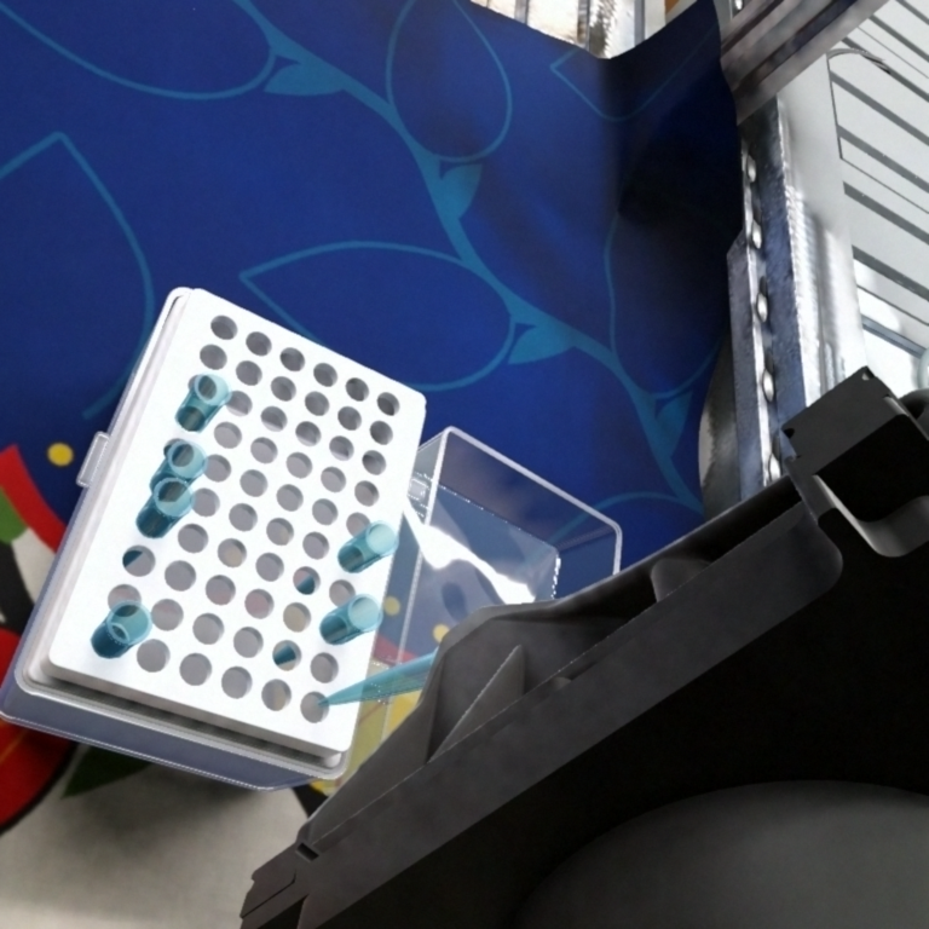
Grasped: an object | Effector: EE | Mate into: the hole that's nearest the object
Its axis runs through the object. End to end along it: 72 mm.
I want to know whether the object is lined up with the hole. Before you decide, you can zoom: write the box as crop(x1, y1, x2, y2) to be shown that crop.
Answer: crop(270, 630, 400, 760)
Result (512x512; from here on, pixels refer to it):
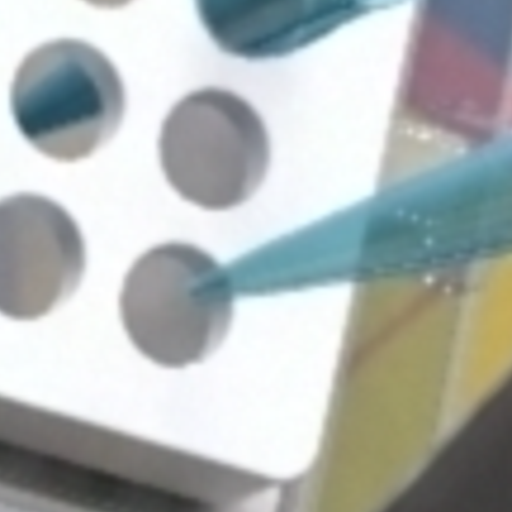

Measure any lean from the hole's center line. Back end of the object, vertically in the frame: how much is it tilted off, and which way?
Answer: 4°, down

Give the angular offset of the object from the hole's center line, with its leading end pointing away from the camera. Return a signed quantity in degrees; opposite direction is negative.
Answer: -7

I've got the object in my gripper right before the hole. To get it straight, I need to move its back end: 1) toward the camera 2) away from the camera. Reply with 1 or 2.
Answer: 1
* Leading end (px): (195, 291)
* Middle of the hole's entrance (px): (177, 306)
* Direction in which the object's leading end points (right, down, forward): [-0.62, 0.33, 0.71]
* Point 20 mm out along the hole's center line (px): (307, 248)
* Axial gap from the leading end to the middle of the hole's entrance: 2.9 mm
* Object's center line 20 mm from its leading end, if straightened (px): (328, 232)
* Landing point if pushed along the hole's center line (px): (177, 299)
